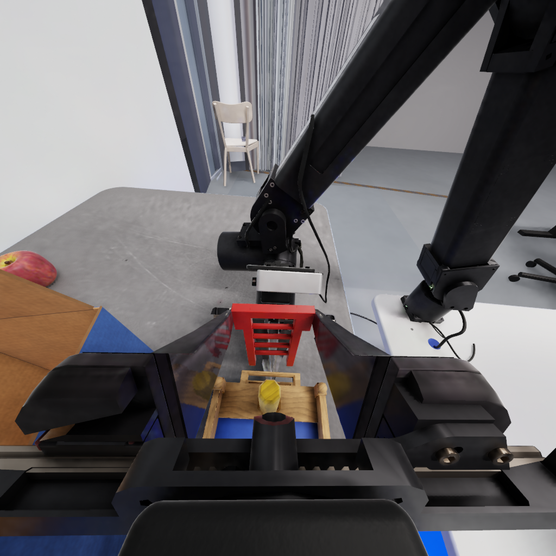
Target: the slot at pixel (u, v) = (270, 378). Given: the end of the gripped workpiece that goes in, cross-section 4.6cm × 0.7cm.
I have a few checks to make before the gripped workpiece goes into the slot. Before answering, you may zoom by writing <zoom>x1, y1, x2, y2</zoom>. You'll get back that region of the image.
<zoom>210, 300, 330, 420</zoom>
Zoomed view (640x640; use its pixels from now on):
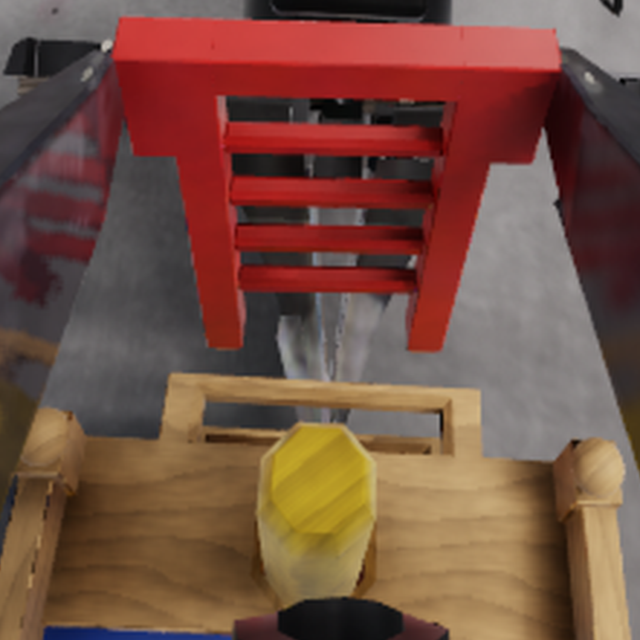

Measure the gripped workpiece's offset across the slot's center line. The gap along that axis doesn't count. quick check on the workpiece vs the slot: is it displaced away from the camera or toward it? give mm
away from the camera, 14 mm

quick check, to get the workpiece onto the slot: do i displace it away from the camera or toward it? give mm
toward the camera, 14 mm

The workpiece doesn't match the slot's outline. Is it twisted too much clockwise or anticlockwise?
anticlockwise

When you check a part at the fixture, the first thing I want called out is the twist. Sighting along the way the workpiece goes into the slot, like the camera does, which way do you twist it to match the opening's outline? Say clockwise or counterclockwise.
clockwise

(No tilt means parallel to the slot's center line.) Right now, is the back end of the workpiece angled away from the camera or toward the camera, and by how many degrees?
Away from the camera, 3 degrees

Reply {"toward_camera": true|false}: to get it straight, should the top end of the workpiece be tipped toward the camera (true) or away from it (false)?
{"toward_camera": true}

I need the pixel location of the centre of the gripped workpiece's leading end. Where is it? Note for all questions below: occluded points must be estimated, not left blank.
[324, 341]

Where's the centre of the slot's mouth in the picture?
[322, 419]

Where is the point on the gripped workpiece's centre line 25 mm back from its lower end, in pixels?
[327, 288]

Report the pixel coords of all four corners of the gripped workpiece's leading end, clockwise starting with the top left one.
[216, 327], [432, 330], [433, 355], [214, 351]

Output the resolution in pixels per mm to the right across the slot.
5.1

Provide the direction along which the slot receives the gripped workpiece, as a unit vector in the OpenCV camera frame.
[-0.05, 0.67, 0.74]

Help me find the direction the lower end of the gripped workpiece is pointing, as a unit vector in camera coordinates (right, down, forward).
[-0.04, 0.71, 0.70]

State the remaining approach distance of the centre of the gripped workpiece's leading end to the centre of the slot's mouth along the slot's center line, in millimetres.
Unclear from nearly end-on: about 0 to 20 mm. A side view would help.

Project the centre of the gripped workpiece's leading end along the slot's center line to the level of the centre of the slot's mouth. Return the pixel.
[324, 345]
